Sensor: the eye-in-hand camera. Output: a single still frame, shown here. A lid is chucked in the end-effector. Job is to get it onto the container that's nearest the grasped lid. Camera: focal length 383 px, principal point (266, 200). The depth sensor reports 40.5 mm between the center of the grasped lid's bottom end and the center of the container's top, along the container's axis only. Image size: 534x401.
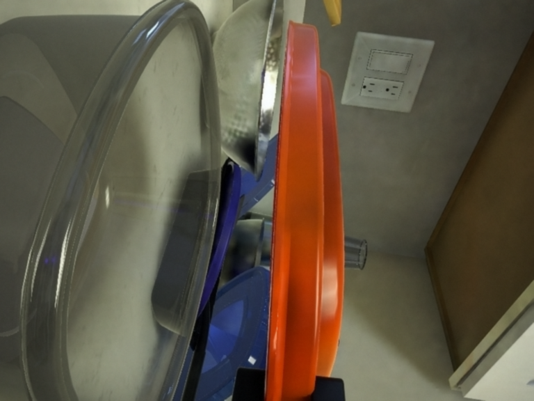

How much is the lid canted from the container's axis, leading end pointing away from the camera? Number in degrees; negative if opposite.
-1
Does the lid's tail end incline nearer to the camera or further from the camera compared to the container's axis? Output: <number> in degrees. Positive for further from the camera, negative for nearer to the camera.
1
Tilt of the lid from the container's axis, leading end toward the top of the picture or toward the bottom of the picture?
Down
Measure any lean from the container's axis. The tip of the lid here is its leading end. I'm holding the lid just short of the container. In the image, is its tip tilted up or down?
Down
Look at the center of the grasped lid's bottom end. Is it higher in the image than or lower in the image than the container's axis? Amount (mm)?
1.2 mm higher
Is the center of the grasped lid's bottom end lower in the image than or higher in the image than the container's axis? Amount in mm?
1.2 mm higher
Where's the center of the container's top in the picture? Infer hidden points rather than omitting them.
(181, 234)
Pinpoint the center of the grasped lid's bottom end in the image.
(271, 244)
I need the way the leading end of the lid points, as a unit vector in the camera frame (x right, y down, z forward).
[-1.00, -0.06, 0.02]
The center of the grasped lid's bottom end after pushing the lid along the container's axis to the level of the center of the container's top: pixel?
(181, 231)
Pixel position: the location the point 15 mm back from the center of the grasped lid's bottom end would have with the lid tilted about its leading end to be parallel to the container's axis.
(304, 249)
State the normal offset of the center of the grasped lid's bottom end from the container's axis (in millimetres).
1.2
